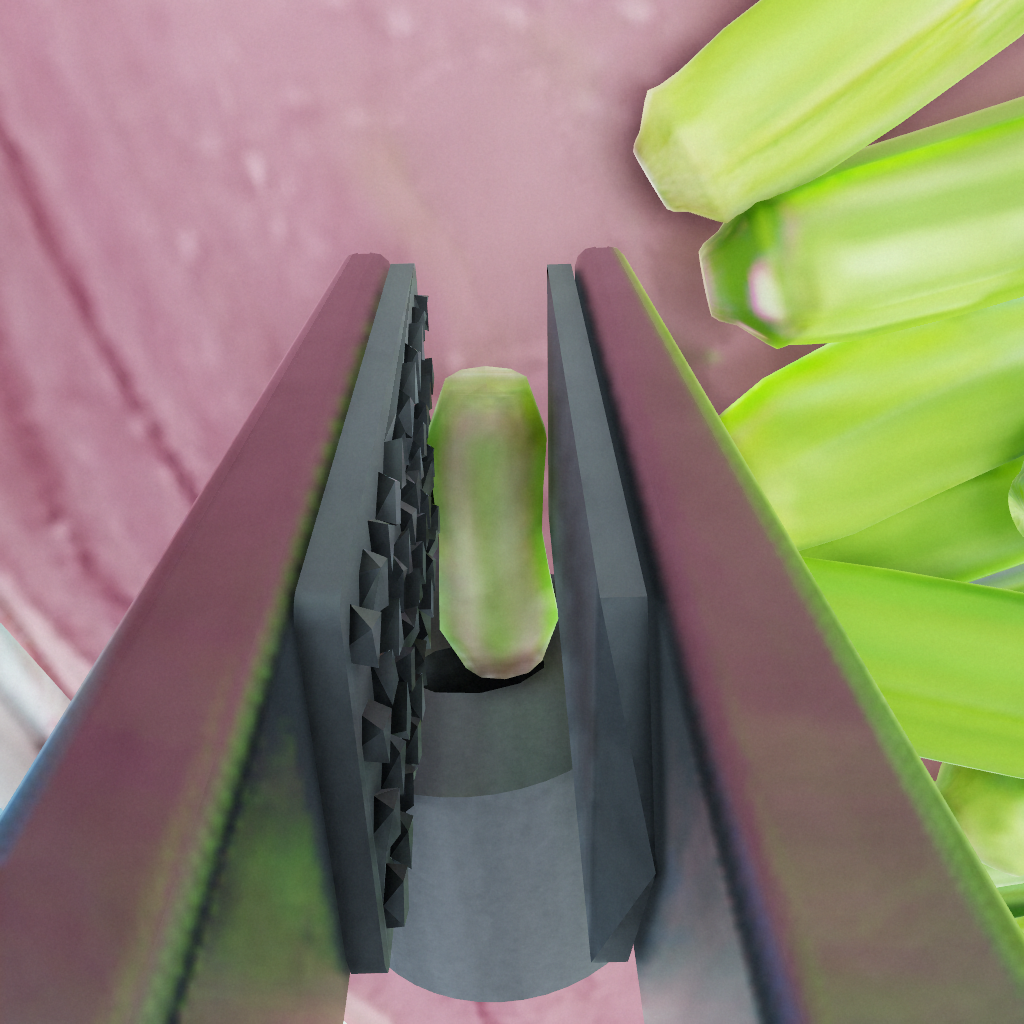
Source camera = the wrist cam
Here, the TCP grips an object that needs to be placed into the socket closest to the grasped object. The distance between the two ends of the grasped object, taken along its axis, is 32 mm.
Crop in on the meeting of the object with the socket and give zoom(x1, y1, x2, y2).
zoom(170, 310, 720, 860)
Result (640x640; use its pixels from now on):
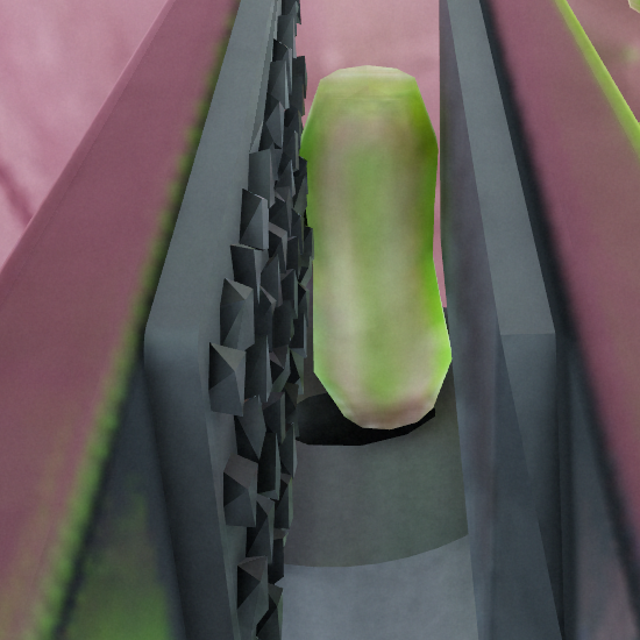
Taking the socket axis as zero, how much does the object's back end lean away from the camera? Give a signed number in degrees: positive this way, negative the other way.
-5.2
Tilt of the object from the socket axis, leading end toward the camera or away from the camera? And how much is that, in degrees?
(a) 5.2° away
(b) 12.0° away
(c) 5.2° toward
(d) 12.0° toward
a
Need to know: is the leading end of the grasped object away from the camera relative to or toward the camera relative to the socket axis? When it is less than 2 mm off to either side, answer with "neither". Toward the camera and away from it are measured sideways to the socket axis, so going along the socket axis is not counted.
neither
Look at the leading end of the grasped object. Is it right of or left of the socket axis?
Right
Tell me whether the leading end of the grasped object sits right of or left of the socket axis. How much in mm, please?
2.8 mm right
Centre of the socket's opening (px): (356, 415)
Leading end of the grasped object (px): (388, 404)
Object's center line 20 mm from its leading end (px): (365, 217)
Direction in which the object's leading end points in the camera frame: [0.08, 0.80, 0.59]
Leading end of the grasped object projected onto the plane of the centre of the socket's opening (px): (389, 414)
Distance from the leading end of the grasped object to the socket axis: 2.9 mm
